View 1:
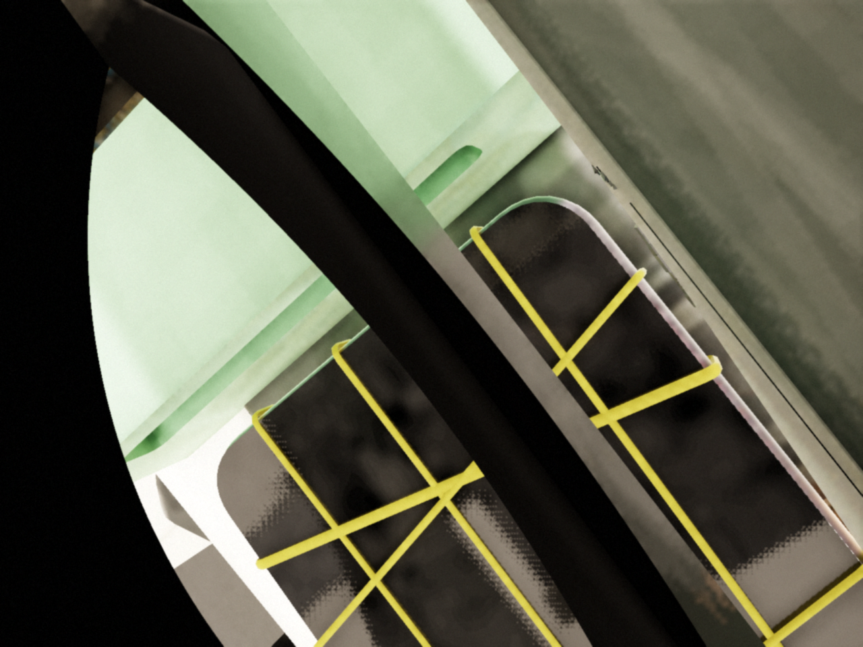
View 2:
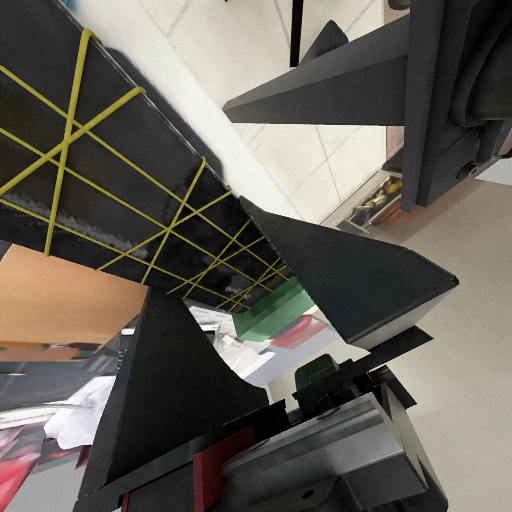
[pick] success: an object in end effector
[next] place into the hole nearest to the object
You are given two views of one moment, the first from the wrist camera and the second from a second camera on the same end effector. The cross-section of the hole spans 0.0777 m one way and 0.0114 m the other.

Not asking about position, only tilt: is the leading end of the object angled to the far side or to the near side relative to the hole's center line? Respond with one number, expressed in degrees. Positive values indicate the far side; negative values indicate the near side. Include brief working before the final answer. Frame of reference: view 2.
Leading end at (268, 290)
50 mm back along its center line: (234, 270)
If it were straight, that would be at (233, 270)
The difference has a component of 0.2 px to the near side
At about 0.84 px/mm, that's 0.2 / 0.84 = 0.2 mm
Its tail end leans asin(0.2 / 50) = 0° that way
=> 0

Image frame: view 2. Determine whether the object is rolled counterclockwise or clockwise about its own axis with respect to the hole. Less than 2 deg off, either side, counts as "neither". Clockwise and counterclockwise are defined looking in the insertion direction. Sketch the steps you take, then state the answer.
Across its leading end, its midline runs from (244, 308) to (294, 271)
Matched to the hole, that would run from (244, 309) to (294, 271)
So it's rolled about 1° clockwise
=> neither

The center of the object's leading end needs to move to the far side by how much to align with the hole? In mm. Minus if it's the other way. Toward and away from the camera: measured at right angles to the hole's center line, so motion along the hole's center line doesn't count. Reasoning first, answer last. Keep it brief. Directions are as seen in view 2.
View 2: leading end at (268, 290), hole at (279, 291)
View 1: leading end at (359, 326), hole at (288, 319)
Let g be the gap along the axis, d the offset away from view 2's camera, and s the offset downward in view 2
s ≈ 4.9 mm
In view 2 it looks 9.4 mm out along the axis: 0.54 g + 0.84 d - 0.02 s = 9.4
In view 1 it looks 7.4 mm out along the axis: 0.97 g + 0.14 d - 0.18 s = 7.4
Solving: g = 7.6 mm, d = 6.4 mm
=> -6.4

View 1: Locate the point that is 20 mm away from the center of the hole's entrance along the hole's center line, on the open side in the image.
(366, 422)

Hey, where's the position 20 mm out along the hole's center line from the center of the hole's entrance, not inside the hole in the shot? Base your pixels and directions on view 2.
(269, 284)

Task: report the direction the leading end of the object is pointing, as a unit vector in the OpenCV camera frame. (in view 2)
[0.57, 0.46, 0.68]

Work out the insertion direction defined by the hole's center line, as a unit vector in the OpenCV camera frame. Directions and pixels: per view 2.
[0.58, 0.46, 0.68]

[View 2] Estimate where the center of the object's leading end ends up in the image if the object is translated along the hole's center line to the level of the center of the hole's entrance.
(272, 293)

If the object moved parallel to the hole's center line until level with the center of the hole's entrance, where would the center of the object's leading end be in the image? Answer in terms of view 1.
(330, 288)

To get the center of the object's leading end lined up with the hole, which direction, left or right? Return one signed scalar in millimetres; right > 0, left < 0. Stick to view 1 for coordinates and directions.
-8.0

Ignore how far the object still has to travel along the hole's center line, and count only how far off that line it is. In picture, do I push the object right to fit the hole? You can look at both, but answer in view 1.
No
